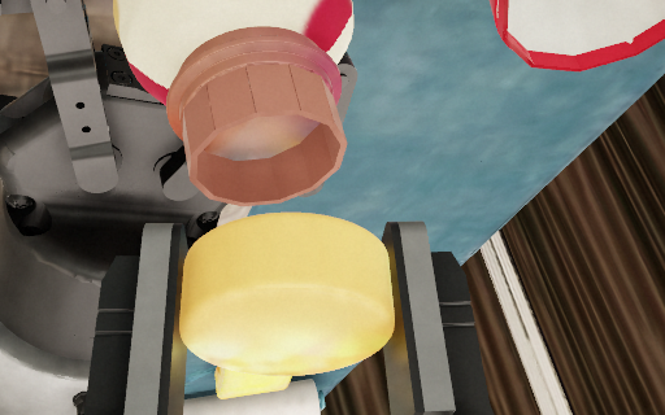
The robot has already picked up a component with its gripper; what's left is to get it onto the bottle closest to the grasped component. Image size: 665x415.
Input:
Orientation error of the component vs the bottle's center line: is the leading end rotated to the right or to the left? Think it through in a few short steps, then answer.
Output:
Leading end at [288, 259]
10 mm back along its center line: [290, 307]
If it were straight, that would be at [298, 306]
The difference has a component of 8.6 px to the left
At about 5.45 px/mm, that's 8.6 / 5.45 = 1.6 mm
Its tail end leans asin(1.6 / 10) = 9° that way, so its leading end points to the right
Answer: Right
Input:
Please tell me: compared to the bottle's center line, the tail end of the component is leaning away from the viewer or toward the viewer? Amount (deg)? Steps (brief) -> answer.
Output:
Leading end at [288, 259]
10 mm back along its center line: [290, 307]
If it were straight, that would be at [298, 306]
The difference has a component of 0.9 px toward the viewer
At about 2.19 px/mm, that's 0.9 / 2.19 = 0.4 mm
Its tail end leans asin(0.4 / 10) = 2° that way, so its leading end points away from the viewer
Answer: 2° toward
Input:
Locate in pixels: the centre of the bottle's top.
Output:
[269, 163]
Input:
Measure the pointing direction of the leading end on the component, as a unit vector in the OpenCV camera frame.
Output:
[-0.06, -0.84, 0.55]
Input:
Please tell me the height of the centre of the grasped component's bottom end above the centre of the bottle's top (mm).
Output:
23.1
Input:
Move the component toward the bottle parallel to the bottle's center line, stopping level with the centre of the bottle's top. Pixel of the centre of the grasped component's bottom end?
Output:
[268, 162]
